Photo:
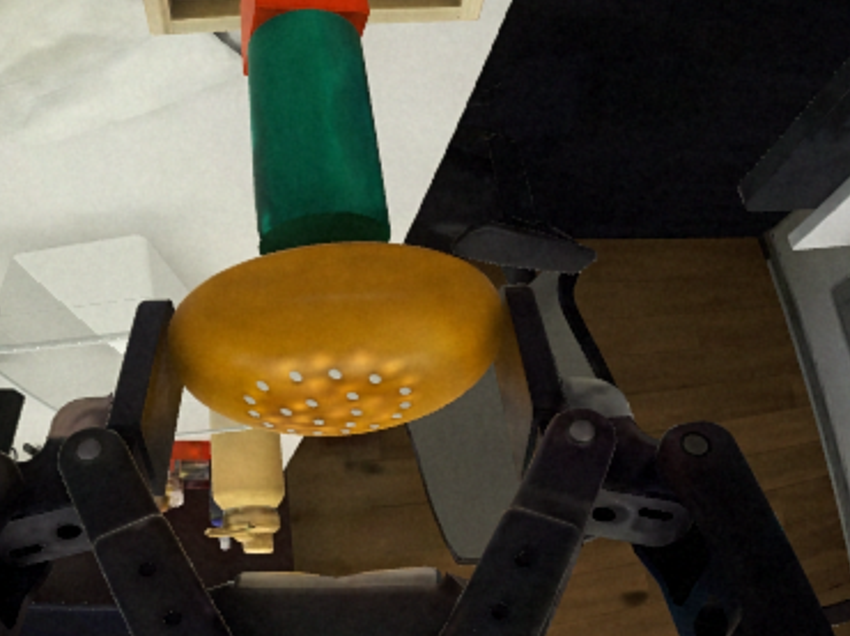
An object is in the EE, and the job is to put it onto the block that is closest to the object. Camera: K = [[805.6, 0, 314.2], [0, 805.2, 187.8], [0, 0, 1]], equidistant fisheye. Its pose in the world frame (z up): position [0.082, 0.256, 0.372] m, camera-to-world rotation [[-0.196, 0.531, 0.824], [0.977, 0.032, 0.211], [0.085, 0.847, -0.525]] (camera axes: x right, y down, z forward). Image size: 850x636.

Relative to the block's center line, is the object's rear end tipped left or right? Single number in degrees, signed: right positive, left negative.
0
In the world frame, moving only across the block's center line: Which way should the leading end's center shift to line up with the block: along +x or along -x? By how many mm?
+x, 0.2 mm
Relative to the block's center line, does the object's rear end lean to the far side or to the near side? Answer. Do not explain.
Near side
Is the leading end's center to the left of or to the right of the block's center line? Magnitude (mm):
Right, 0.3 mm
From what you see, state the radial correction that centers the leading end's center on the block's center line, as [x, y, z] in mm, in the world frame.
[0.2, -0.2, 0.0]
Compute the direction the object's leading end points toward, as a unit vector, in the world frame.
[0.08, 0.03, -1.00]
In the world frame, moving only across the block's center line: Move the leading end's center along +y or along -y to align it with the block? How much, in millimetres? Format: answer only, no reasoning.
-y, 0.2 mm
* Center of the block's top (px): (325, 246)
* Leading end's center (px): (335, 328)
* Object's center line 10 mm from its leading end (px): (339, 370)
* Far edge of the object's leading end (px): (341, 390)
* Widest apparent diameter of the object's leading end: 330 px
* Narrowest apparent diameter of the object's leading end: 152 px
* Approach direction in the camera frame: [-0.09, -0.85, 0.53]
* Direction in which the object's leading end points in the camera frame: [-0.07, -0.80, 0.60]
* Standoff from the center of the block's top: 20.2 mm
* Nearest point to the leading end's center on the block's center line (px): (334, 328)
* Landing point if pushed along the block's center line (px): (326, 245)
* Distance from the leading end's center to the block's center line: 0.3 mm
